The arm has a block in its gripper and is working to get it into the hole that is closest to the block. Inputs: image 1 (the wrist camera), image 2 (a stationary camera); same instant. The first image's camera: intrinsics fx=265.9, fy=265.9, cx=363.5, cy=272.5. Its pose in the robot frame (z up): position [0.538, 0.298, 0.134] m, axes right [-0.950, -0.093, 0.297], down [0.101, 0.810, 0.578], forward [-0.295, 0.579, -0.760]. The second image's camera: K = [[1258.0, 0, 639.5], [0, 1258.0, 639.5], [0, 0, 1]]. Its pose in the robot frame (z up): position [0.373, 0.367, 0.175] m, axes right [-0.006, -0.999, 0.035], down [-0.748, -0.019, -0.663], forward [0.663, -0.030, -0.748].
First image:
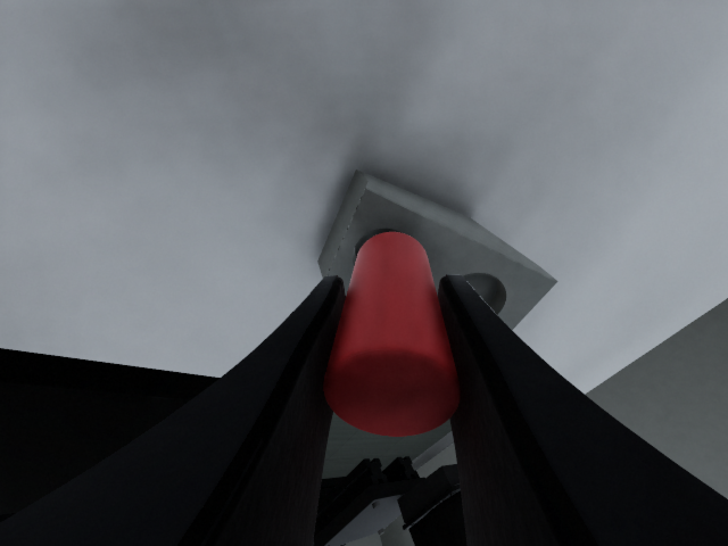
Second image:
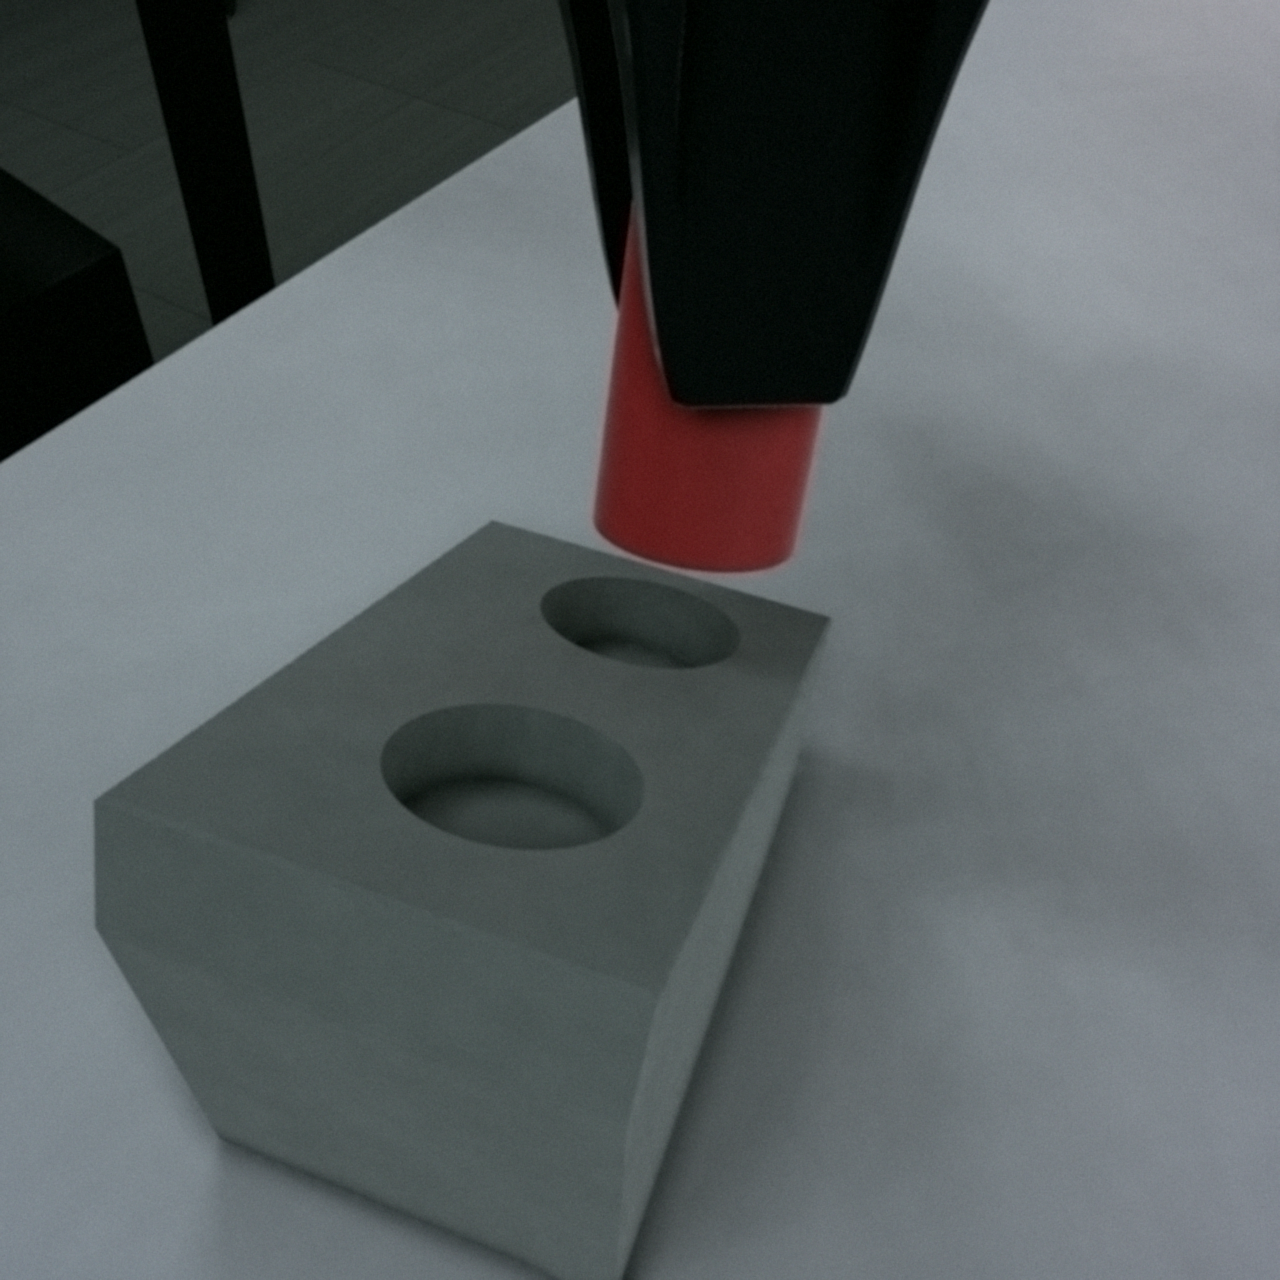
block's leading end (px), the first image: (391, 264)
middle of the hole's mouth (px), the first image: (384, 259)
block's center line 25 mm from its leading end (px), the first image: (391, 301)
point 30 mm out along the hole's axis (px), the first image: (384, 294)
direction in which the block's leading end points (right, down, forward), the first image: [0.10, -0.48, 0.87]
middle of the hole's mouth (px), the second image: (641, 619)
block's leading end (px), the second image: (693, 535)
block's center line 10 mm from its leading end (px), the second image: (704, 464)
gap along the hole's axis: 14.7 mm
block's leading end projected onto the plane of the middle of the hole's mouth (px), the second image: (673, 631)
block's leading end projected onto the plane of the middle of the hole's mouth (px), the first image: (391, 250)
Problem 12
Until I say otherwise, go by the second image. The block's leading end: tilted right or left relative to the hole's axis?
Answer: right
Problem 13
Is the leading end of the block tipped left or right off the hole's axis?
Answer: right
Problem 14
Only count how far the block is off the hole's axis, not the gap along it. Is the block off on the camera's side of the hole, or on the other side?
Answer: the camera's side
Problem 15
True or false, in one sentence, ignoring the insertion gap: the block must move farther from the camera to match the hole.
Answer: True, it must move farther from the camera.
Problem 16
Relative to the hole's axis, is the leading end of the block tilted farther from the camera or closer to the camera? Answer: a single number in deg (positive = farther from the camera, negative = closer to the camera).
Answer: -1
